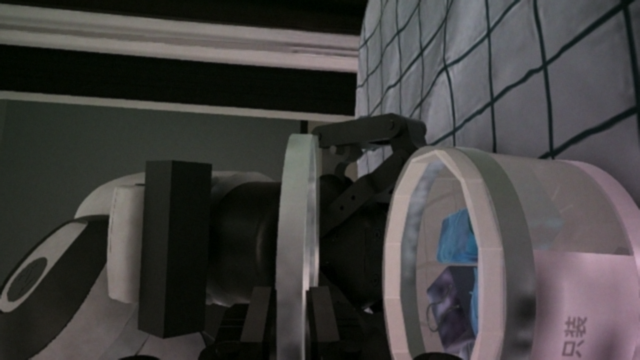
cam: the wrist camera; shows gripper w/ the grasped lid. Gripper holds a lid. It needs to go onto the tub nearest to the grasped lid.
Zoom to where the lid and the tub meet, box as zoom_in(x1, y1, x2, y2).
zoom_in(230, 20, 570, 360)
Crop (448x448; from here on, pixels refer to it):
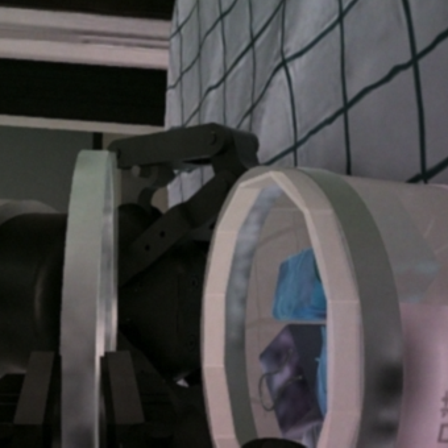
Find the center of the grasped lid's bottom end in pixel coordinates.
(111, 332)
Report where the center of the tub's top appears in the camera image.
(252, 337)
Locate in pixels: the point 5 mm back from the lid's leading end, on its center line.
(94, 332)
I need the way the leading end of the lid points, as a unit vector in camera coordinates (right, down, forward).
[1.00, 0.02, -0.03]
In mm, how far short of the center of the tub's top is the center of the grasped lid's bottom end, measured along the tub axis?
39 mm
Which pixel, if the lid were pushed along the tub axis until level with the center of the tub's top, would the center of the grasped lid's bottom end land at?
(243, 335)
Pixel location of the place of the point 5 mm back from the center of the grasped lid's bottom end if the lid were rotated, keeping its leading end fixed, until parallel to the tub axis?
(94, 332)
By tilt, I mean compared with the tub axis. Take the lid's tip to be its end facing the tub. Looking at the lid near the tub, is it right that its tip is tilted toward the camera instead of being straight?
Yes
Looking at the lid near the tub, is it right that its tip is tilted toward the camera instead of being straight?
Yes
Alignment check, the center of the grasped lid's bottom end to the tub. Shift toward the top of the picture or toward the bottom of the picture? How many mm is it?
0 mm
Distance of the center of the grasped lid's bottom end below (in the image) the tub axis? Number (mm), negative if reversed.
0
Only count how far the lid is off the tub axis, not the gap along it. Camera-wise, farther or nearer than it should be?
Farther
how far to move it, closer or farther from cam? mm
closer, 7 mm
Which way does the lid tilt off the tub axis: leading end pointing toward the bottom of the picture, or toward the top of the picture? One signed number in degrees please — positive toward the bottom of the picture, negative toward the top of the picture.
0
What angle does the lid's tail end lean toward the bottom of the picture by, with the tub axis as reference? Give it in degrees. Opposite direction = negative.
0
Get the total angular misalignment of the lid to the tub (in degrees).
12
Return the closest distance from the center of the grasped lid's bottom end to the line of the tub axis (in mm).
7
